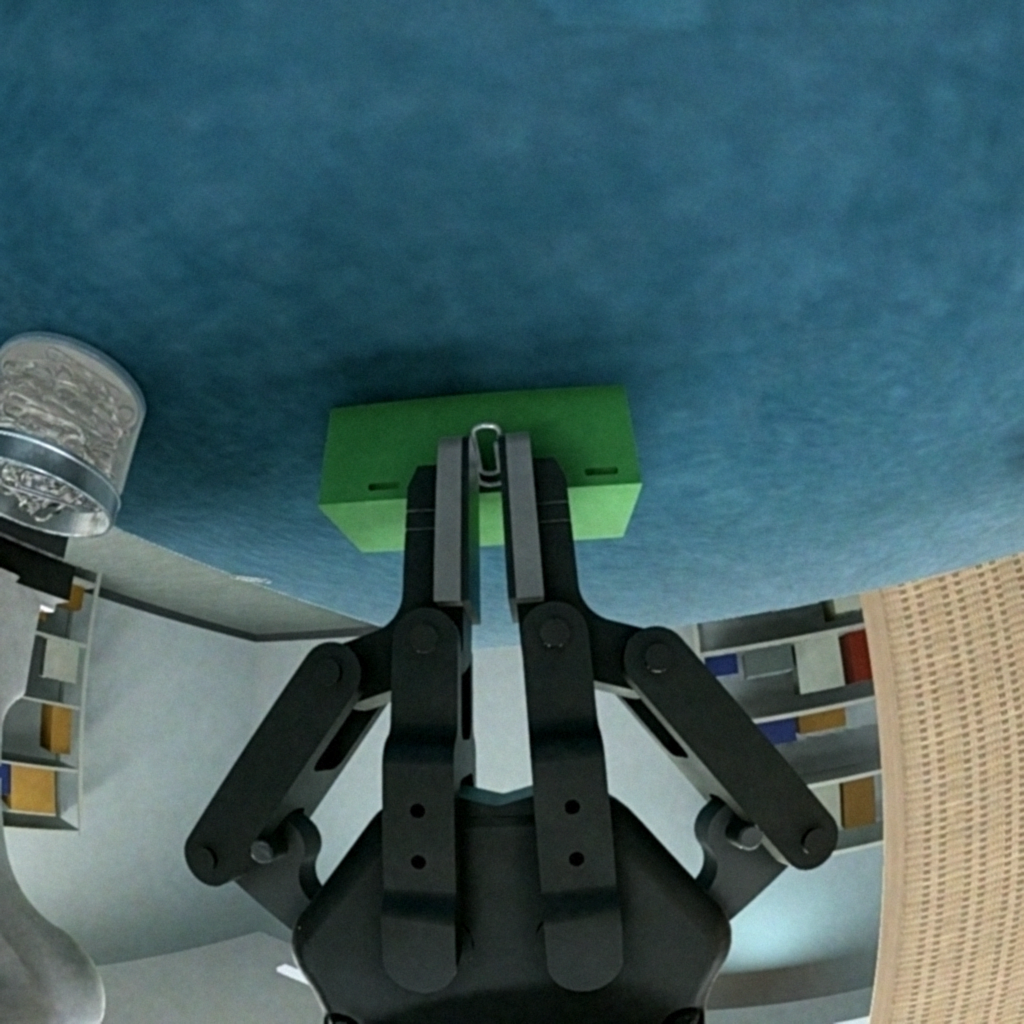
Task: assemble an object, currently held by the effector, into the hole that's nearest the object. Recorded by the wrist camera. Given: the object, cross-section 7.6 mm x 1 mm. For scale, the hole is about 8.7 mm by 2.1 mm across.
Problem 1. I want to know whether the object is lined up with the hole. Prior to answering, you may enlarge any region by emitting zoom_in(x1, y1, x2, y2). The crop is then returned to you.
zoom_in(440, 430, 540, 530)
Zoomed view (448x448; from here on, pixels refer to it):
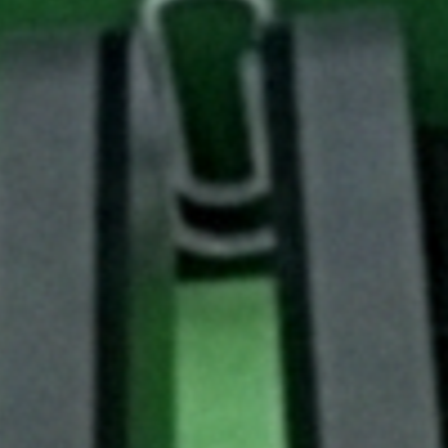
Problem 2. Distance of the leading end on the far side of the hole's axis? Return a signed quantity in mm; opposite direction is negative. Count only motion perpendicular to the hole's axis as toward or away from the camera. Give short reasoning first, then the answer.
Leading end at [235, 248], hole at [227, 216]
Gap along the axis ≈ 0.2 mm
Pushed straight in, it lands at [235, 249]
Its miss has a component of 34.1 px nearer to the camera
Scale that way ≈ 15.48 px/mm
Offset = 34.1 / 15.48 = 2.2 mm
Answer: -2.2
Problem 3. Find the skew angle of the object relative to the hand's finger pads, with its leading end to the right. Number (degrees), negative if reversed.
0
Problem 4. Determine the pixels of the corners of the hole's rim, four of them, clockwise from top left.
[152, 205], [302, 195], [303, 227], [153, 238]
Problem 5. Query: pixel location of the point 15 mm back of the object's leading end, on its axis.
[213, 119]
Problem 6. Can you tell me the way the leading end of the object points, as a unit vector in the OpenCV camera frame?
[0.04, 0.40, 0.92]
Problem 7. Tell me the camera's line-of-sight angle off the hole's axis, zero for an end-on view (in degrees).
28
